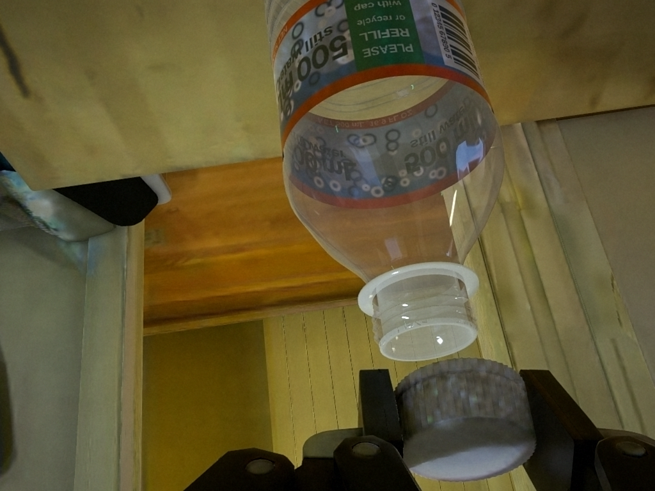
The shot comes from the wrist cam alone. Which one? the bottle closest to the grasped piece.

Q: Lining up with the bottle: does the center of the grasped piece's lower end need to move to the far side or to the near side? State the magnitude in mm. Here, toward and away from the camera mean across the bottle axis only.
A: 8 mm to the far side
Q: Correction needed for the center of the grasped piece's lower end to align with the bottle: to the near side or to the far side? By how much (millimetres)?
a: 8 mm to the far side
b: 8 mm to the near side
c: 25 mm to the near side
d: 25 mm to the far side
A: a
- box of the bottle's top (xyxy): [379, 322, 477, 361]
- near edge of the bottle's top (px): (424, 324)
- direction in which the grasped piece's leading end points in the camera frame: [-0.01, -0.72, 0.70]
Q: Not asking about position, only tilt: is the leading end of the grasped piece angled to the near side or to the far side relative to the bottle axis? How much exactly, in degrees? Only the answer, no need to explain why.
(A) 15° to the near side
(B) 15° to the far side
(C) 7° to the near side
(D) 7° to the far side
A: B
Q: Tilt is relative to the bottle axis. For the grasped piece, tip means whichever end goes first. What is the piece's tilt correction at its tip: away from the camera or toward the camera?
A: The tip needs 15° toward the camera.
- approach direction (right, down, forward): [-0.11, -0.86, 0.50]
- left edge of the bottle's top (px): (379, 352)
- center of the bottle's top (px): (428, 343)
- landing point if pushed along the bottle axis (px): (443, 327)
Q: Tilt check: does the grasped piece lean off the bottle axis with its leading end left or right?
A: right
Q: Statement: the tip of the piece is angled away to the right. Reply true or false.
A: true
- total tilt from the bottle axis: 15°
